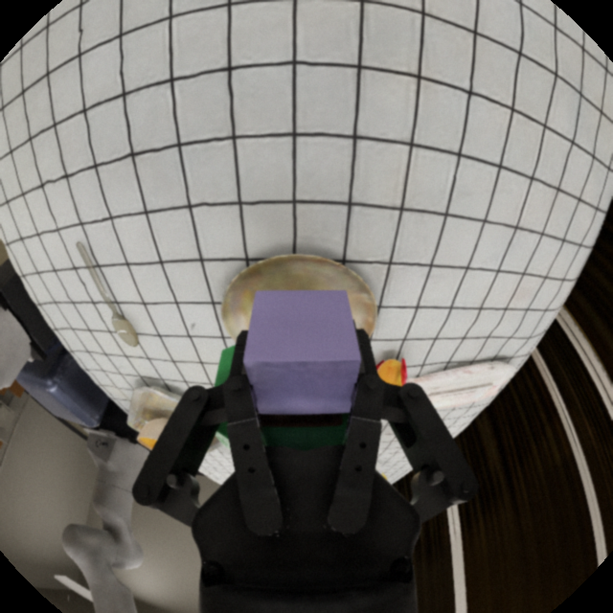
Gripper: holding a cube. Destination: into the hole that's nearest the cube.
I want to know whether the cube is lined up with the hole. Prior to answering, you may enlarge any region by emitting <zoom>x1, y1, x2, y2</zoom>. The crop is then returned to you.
<zoom>180, 260, 420, 500</zoom>
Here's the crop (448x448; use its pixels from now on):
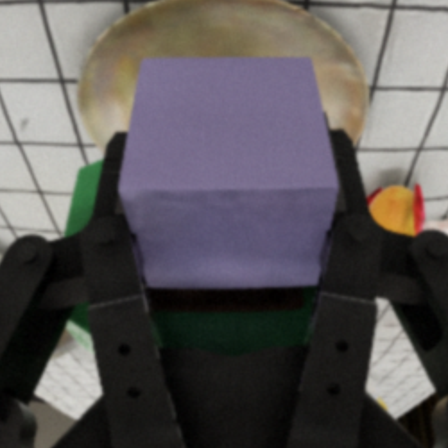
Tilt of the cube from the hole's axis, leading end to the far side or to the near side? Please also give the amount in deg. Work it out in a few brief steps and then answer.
Leading end at (231, 225)
50 mm back along its center line: (231, 112)
If it were straight, that would be at (231, 116)
The difference has a component of 4.1 px to the far side
At about 2.89 px/mm, that's 4.1 / 2.89 = 1.4 mm
Its tail end leans asin(1.4 / 50) = 2° that way, so its leading end points to the near side
Final answer: 2 deg to the near side
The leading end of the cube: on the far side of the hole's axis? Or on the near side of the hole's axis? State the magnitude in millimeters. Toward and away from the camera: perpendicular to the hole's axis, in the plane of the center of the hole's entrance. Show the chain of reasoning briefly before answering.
Leading end at (231, 225), hole at (207, 235)
Gap along the axis ≈ 2.6 mm
Pushed straight in, it lands at (231, 229)
Its miss has a component of 4.8 px to the far side
Scale that way ≈ 2.61 px/mm
Offset = 4.8 / 2.61 = 1.8 mm
Final answer: 1.8 mm to the far side
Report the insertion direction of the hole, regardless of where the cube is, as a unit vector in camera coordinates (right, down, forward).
[-0.01, 0.74, 0.67]
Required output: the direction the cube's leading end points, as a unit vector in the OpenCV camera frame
[-0.01, 0.76, 0.65]
